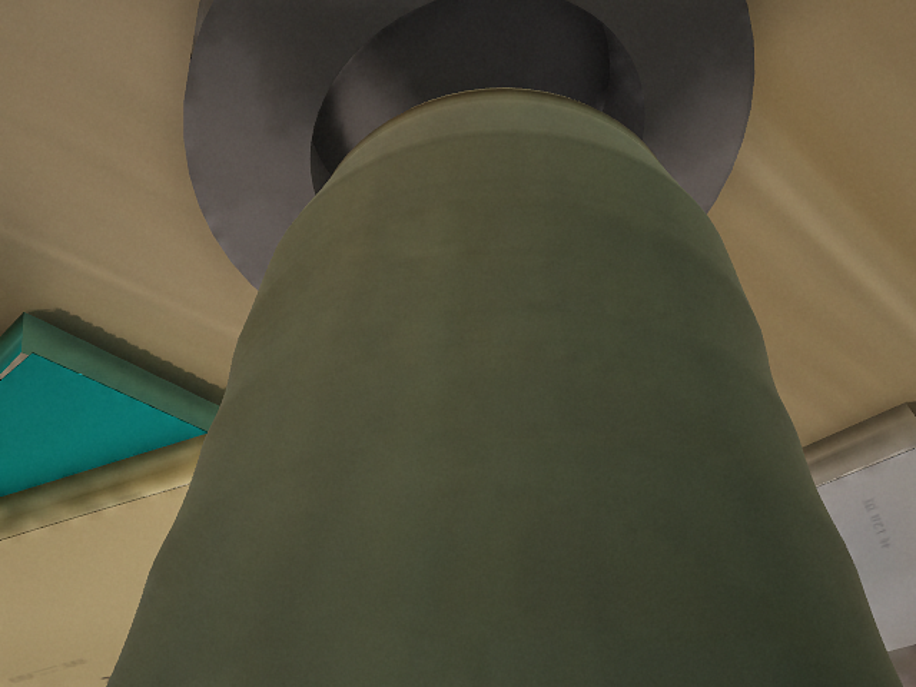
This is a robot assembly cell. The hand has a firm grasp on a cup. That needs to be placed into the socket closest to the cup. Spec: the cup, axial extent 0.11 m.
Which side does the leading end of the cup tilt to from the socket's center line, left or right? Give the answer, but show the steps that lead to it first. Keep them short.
Leading end at (493, 239)
50 mm back along its center line: (495, 466)
If it were straight, that would be at (566, 459)
The difference has a component of 69.5 px left
At about 7.37 px/mm, that's 69.5 / 7.37 = 9.4 mm
Its rear end leans asin(9.4 / 50) = 11° that way, so its leading end points right
Answer: right

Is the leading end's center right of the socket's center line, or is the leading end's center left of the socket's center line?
left

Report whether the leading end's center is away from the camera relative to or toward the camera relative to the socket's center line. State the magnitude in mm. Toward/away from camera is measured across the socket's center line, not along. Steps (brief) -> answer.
Leading end at (493, 239), socket at (480, 157)
Gap along the axis ≈ 39.4 mm
Pushed straight in, it lands at (457, 130)
Its miss has a component of 33.6 px toward the camera
Scale that way ≈ 4.0 px/mm
Offset = 33.6 / 4.0 = 8.4 mm
Answer: toward, 8.4 mm

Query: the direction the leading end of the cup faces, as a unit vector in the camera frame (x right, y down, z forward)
[0.03, -0.71, 0.71]
